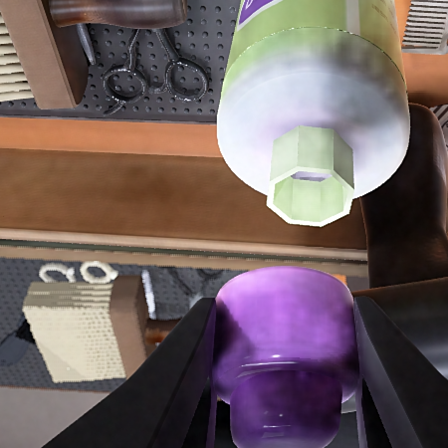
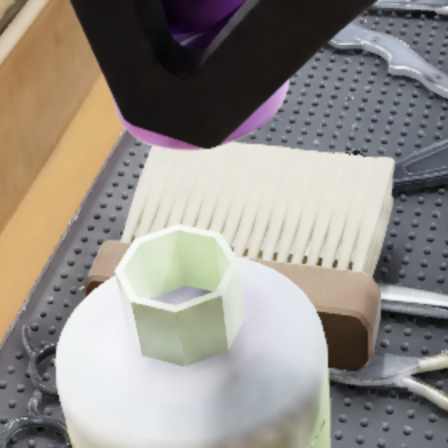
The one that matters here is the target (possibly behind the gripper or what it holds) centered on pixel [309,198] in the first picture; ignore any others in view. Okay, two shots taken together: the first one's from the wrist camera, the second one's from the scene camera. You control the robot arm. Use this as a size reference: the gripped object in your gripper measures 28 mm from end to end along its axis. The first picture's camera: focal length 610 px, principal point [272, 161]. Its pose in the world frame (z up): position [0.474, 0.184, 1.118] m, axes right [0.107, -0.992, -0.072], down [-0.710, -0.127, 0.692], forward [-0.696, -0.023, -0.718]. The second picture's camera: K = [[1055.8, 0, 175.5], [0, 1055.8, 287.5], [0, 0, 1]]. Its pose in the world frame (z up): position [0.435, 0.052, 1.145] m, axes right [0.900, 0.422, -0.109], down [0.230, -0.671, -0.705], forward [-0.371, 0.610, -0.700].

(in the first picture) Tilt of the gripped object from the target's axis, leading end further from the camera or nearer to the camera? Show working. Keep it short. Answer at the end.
If it were straight, the gripped object would be seen about 57° from end-on
It's seen about 61° from end-on
Its tail end leans 61 - 57 = 4° further from the camera, so its leading end points nearer to the camera
=> Nearer
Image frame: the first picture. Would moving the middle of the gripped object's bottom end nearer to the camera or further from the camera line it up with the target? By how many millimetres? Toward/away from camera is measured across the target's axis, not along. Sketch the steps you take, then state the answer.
The first picture: leading end at [283, 300], target at [309, 198]
The second picture: leading end at [203, 95], target at [176, 265]
Let g be the gap along the axis, d the offset away from the first picture's camera, and s the offset to the right in the first picture
s ≈ -4.5 mm
In the first picture it looks 20.6 mm out along the axis: 0.74 g + 0.68 d + 0.01 s = 20.6
In the second picture it looks 8.1 mm across the axis (right is positive): -0.91 d - 0.42 s = 8.1
Solving: g = 34.2 mm, d = -6.8 mm
=> Further, 6.8 mm
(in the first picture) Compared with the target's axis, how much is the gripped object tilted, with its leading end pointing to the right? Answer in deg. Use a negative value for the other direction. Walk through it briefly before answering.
Leading end at [283, 300]
20 mm back along its center line: [286, 401]
If it were straight, that would be at [277, 397]
The difference has a component of 9.4 px to the right
At about 5.66 px/mm, that's 9.4 / 5.66 = 1.7 mm
Its tail end leans asin(1.7 / 20) = 5° that way, so its leading end points to the left
=> -5
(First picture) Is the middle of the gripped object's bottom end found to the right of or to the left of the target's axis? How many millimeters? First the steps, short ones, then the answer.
Leading end at [283, 300], target at [309, 198]
Gap along the axis ≈ 34.4 mm
Pushed straight on, it lands at [292, 177]
Its miss has a component of 18.4 px to the left
Scale that way ≈ 4.11 px/mm
Offset = 18.4 / 4.11 = 4.5 mm
=> Left, 4.5 mm
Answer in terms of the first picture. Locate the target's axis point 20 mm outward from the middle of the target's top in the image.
[307, 263]
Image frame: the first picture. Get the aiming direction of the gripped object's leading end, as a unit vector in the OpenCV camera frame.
[-0.01, -0.74, 0.67]
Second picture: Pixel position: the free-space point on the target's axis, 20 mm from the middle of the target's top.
[163, 178]
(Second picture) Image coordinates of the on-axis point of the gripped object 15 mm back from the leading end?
[184, 14]
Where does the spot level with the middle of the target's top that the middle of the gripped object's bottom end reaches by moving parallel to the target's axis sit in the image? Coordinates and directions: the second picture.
[220, 254]
